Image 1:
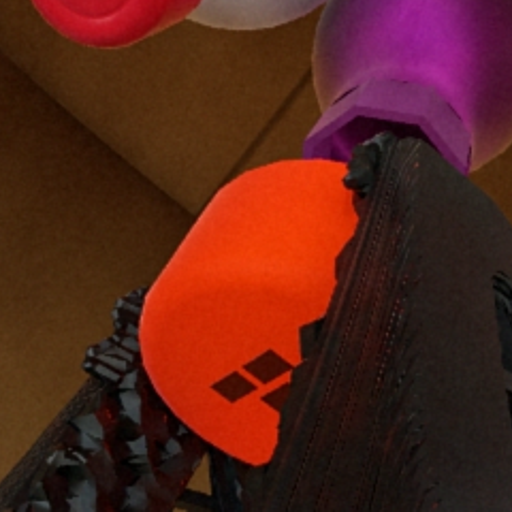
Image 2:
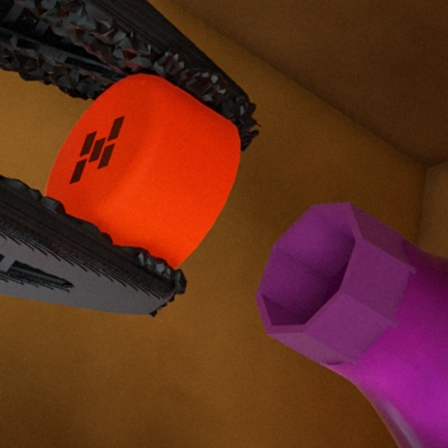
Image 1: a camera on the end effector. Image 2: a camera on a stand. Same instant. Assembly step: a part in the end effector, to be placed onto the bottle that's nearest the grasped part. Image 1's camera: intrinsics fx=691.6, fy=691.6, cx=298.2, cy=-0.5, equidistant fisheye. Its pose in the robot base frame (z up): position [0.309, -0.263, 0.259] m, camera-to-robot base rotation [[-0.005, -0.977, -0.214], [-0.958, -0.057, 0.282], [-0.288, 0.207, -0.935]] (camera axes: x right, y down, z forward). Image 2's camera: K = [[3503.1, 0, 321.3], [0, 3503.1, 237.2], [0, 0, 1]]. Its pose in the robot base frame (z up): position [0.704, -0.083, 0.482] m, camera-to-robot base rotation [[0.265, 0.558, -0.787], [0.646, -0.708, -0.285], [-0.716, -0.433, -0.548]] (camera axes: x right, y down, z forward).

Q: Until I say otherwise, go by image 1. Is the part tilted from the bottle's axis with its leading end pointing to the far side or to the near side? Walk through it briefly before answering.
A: If it were straight, the part would be seen about 38° from end-on
It's seen about 43° from end-on
Its tail end leans 43 - 38 = 5° to the far side, so its leading end points to the near side
So: near side

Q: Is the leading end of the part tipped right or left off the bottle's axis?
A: left

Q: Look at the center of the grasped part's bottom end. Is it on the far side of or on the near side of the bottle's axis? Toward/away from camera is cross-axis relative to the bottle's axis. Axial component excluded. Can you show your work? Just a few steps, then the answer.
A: Image 1: leading end at (331, 284), bottle at (379, 185)
Image 2: leading end at (176, 200), bottle at (308, 267)
Let g be the gap along the axis, d the offset away from image 1's camera, and s the offset to the right in image 1
s ≈ -0.7 mm
In image 1 it looks 11.5 mm out along the axis: 0.49 g + 0.87 d + 0.01 s = 11.5
In image 2 it looks 23.0 mm out along the axis: 0.84 g + 0.43 d + 0.34 s = 23.0
Solving: g = 29.4 mm, d = -3.3 mm
So: near side
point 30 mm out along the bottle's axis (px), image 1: (326, 311)
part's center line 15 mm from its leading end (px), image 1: (288, 390)
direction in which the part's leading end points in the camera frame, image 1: [0.28, -0.29, 0.91]
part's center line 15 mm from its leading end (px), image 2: (102, 153)
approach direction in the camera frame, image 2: [0.72, 0.43, 0.55]
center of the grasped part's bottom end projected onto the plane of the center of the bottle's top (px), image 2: (312, 280)
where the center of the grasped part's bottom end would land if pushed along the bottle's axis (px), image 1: (383, 165)

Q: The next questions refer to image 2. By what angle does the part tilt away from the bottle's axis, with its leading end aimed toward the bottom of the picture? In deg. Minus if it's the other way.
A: 1

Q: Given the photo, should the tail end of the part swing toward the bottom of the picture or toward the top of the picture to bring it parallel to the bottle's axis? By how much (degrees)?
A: down, 1°
